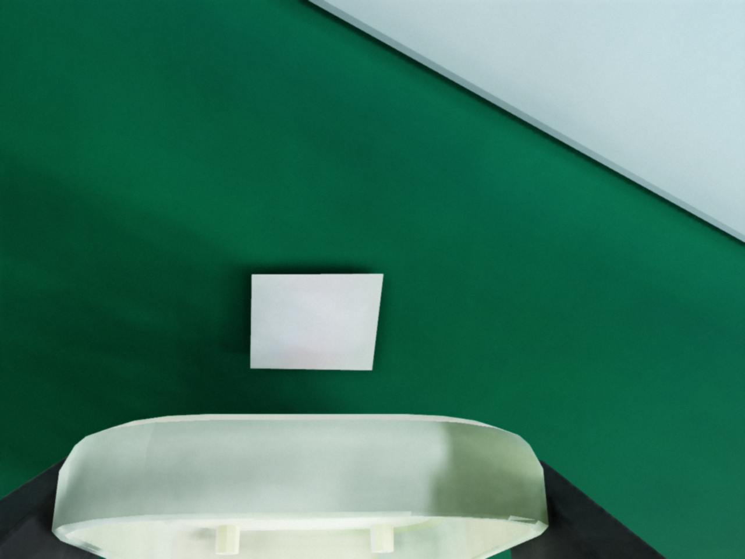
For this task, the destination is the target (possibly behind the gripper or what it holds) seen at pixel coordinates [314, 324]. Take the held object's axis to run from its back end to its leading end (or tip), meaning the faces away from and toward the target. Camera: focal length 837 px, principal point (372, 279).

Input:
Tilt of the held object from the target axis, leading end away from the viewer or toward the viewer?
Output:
toward
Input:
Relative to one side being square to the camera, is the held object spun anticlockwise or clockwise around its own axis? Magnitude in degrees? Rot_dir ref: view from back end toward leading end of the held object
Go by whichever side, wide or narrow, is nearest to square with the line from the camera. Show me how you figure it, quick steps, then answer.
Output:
Across its leading end, its midline runs from (128, 486) to (477, 484)
Square to the camera, that would run from (128, 486) to (477, 484)
So it's rolled about 0°
Answer: 0 degrees
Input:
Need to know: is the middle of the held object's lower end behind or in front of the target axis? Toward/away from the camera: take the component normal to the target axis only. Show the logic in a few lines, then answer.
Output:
Leading end at (306, 485), target at (314, 324)
Gap along the axis ≈ 29.7 mm
Pushed straight on, it lands at (310, 354)
Its miss has a component of 30.3 px away from the viewer
Scale that way ≈ 4.14 px/mm
Offset = 30.3 / 4.14 = 7.3 mm
Answer: behind
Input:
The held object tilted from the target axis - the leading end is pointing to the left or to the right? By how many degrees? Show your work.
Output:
Leading end at (306, 485)
10 mm back along its center line: (305, 553)
If it were straight, that would be at (304, 540)
The difference has a component of 1.2 px to the right
At about 6.78 px/mm, that's 1.2 / 6.78 = 0.2 mm
Its back end leans asin(0.2 / 10) = 1° that way, so its leading end points to the left
Answer: left, 1 degree
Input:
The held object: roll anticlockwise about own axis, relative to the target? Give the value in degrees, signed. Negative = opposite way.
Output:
0
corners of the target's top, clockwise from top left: (246, 272), (383, 276), (374, 371), (250, 369)
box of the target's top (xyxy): [246, 272, 383, 371]
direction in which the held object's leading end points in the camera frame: [-0.02, -0.92, 0.39]
